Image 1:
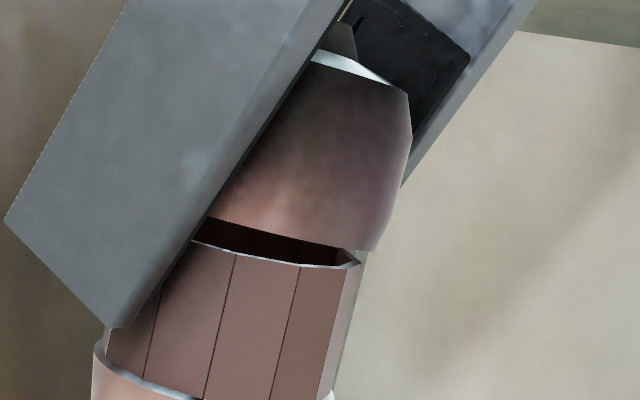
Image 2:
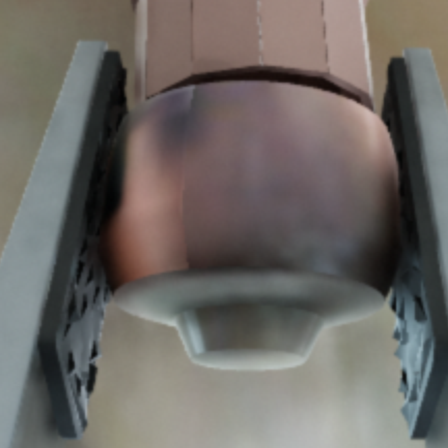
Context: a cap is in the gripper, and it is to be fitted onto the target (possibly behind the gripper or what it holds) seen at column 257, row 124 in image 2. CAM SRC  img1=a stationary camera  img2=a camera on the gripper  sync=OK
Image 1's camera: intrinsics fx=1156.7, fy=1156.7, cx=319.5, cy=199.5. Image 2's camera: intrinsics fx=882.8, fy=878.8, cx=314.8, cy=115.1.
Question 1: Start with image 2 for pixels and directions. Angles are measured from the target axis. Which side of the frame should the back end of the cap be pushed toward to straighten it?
Right
